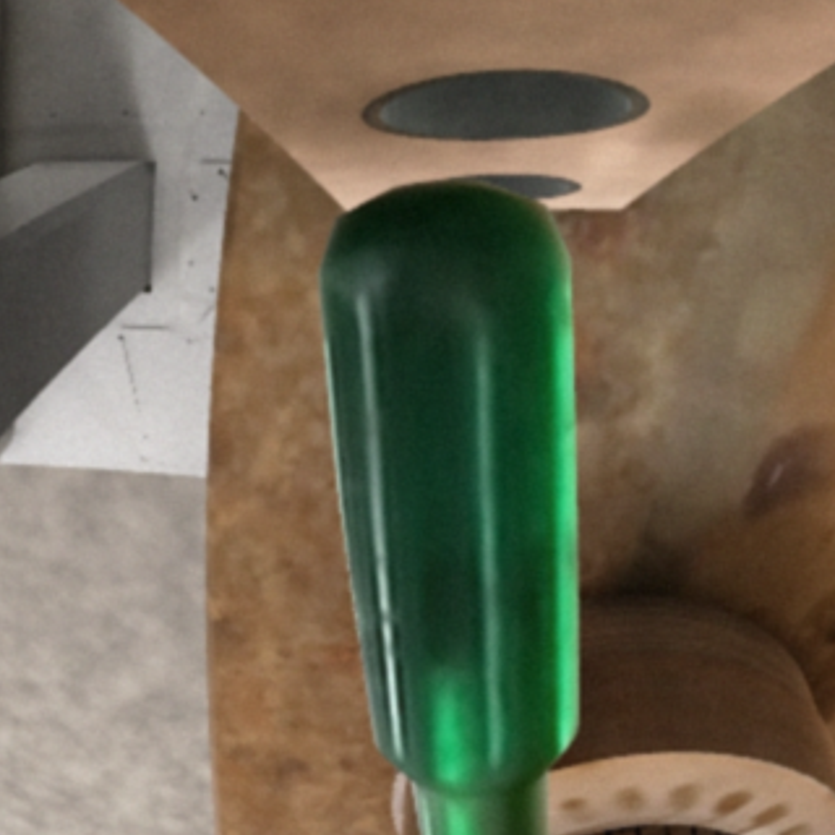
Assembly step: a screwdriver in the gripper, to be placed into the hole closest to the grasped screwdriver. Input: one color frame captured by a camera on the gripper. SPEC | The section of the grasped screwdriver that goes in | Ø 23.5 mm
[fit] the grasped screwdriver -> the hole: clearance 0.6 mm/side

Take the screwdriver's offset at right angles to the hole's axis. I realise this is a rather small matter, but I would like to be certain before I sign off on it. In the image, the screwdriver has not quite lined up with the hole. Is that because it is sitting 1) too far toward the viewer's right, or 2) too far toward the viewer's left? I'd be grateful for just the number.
2
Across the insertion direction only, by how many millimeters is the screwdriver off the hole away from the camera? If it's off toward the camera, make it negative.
-6 mm
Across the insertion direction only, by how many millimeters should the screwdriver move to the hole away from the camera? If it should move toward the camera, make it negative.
+6 mm
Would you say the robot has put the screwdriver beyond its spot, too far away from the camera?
No
